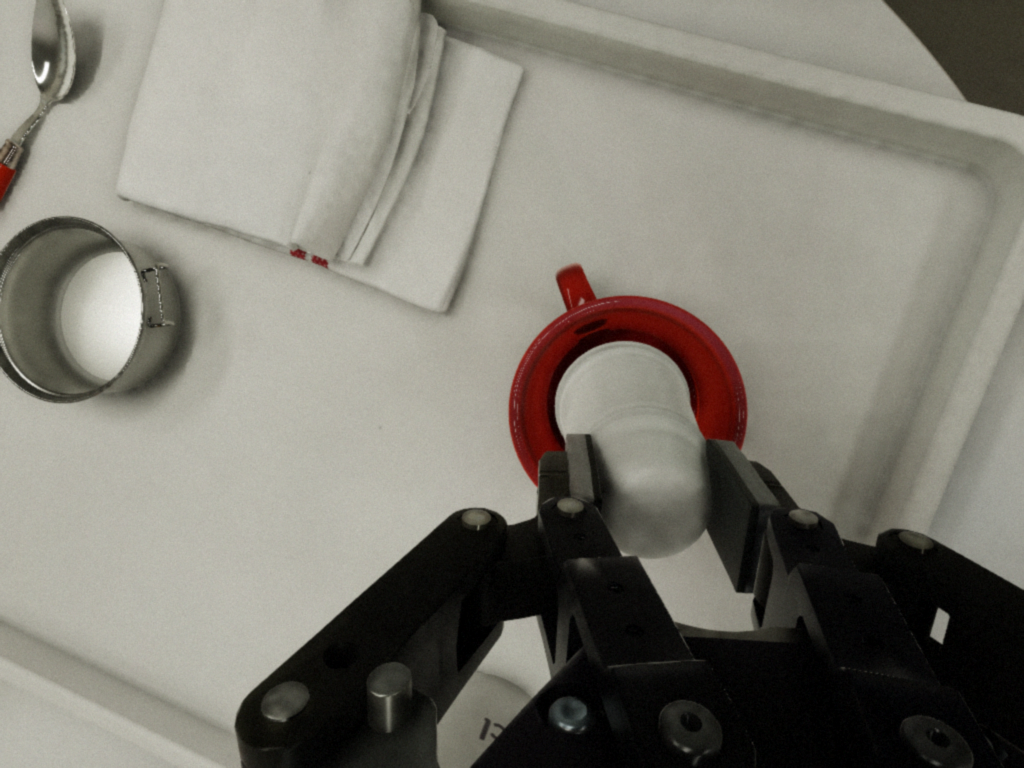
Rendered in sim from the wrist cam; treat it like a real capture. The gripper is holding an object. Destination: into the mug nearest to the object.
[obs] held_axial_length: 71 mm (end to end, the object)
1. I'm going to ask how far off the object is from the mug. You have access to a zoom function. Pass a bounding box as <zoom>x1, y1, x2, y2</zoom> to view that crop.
<zoom>430, 160, 870, 600</zoom>
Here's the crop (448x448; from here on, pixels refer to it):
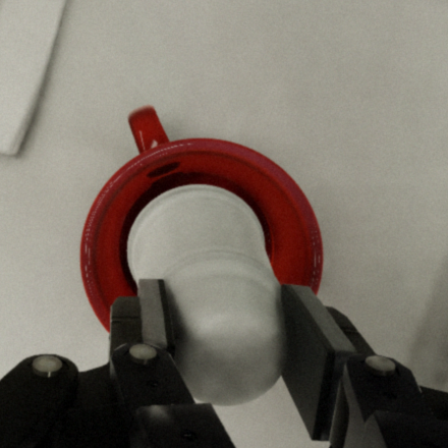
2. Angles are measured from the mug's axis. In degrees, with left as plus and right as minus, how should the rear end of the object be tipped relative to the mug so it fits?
+7°
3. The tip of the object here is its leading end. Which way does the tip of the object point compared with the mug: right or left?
Left
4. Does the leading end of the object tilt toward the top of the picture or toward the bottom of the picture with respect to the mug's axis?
Up
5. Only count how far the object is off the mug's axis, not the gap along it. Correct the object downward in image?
Yes
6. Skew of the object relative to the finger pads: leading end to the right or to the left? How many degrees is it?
0 deg
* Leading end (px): (194, 249)
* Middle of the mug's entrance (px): (198, 257)
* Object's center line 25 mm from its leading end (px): (205, 280)
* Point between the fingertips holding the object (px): (215, 315)
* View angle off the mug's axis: 4 deg
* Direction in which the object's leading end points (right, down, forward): [0.04, -0.34, 0.94]
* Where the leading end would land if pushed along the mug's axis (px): (194, 245)
